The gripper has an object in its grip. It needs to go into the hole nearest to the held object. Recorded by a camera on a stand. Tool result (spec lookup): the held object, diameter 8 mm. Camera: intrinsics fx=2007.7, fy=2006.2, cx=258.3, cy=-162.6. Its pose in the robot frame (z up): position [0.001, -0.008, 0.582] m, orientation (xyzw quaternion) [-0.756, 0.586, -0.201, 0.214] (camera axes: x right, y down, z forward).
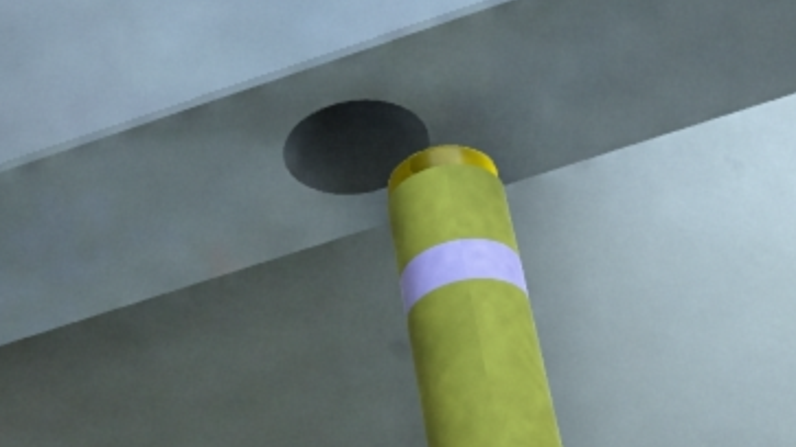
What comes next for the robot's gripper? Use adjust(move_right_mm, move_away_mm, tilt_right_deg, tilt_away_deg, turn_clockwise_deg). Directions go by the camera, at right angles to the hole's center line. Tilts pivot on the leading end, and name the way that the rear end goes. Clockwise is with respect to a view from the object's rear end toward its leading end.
adjust(-5.5, 1.9, -1, -2, 0)

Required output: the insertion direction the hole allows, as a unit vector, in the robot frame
[0.92, 0.28, -0.27]

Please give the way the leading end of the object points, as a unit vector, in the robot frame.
[0.92, 0.30, -0.24]

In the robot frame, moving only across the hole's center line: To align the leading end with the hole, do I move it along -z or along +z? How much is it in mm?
-z, 2.8 mm

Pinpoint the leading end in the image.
(441, 175)

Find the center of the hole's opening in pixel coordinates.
(356, 148)

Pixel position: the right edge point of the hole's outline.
(429, 136)

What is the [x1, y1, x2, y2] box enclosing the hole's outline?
[283, 100, 429, 194]

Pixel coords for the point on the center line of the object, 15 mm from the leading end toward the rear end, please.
(478, 365)

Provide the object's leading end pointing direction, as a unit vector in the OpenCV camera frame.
[-0.09, -0.67, 0.73]

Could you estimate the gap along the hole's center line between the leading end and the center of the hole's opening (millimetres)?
5.2 mm

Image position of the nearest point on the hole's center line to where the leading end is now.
(364, 205)

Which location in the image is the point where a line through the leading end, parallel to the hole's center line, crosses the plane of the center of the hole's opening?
(430, 118)
